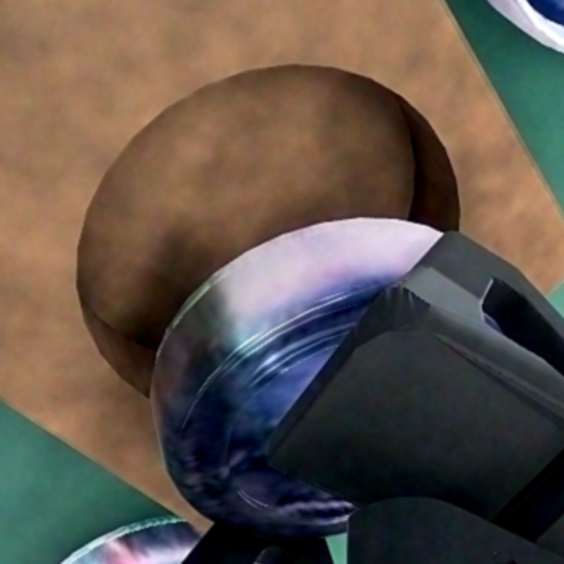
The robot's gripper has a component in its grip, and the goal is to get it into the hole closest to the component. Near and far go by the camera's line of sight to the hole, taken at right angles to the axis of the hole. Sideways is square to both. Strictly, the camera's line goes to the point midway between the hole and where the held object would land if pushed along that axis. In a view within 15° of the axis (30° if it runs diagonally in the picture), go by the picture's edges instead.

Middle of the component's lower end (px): (331, 359)
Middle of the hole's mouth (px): (282, 263)
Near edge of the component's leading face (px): (253, 245)
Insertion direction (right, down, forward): [-0.41, -0.61, 0.68]
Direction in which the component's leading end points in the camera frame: [-0.32, -0.74, 0.59]
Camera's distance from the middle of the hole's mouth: 17.0 cm
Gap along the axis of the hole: 8 mm
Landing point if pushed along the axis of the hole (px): (315, 333)
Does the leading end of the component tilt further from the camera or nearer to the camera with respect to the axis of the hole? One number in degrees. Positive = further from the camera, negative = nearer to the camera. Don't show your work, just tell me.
-6
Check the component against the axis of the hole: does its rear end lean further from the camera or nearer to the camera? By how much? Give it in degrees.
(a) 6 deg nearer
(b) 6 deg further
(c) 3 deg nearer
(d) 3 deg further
b
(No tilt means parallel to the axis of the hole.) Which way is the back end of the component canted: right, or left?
It's canted left.
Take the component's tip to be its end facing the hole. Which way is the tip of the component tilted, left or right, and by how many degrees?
Right, 8 degrees
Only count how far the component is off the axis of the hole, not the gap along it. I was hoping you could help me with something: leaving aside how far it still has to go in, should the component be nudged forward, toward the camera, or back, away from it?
forward
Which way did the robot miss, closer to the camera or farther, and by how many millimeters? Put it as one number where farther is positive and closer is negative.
+17 mm
